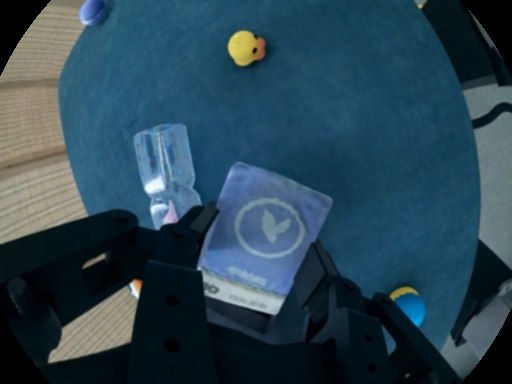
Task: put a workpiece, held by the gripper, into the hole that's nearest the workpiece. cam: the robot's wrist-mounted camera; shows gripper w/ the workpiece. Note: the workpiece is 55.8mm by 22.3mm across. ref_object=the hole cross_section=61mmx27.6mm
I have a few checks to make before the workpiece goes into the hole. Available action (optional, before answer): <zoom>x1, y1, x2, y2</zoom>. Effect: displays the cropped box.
<zoom>120, 154, 350, 384</zoom>
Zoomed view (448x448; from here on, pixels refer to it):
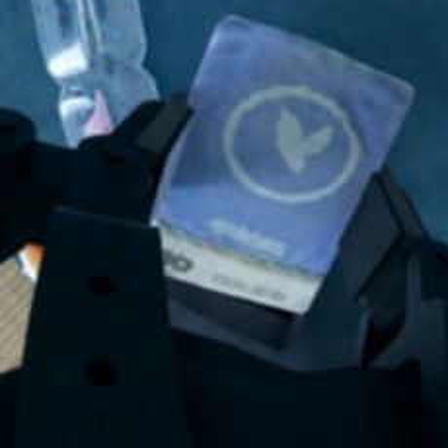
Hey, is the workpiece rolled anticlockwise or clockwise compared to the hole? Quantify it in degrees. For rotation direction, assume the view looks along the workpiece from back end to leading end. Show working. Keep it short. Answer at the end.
Across its leading end, its midline runs from x=141, y=246 to x=300, y=296
Matched to the hole, that would run from x=149, y=237 to x=300, y=308
So it's rolled about 14° anticlockwise
So: 14 degrees anticlockwise
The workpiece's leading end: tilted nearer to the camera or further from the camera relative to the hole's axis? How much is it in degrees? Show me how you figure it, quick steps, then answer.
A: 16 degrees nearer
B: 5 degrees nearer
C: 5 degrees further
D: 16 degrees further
Leading end at x=222, y=275
50 mm back along its center line: x=281, y=136
If it were straight, that would be at x=271, y=154
The difference has a component of 27.5 px further from the camera
At about 2.02 px/mm, that's 27.5 / 2.02 = 13.6 mm
Its back end leans asin(13.6 / 50) = 16° that way, so its leading end points nearer to the camera
So: A
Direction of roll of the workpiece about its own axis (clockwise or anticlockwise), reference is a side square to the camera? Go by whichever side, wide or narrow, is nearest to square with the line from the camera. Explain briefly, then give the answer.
Across its leading end, its midline runs from x=141, y=246 to x=300, y=296
Square to the camera, that would run from x=146, y=240 to x=300, y=305
So it's rolled about 9° anticlockwise
So: Anticlockwise
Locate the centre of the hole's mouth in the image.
x=217, y=286
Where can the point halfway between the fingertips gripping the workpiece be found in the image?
x=271, y=165
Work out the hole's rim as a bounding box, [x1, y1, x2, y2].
[129, 223, 309, 349]
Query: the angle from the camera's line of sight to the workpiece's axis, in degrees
53
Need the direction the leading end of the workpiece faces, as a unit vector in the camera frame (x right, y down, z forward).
[-0.36, 0.93, 0.10]
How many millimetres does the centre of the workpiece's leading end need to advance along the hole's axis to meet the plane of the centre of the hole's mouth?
7.3 mm
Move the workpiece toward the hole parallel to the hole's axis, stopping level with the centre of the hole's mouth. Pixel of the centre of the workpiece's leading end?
x=217, y=287
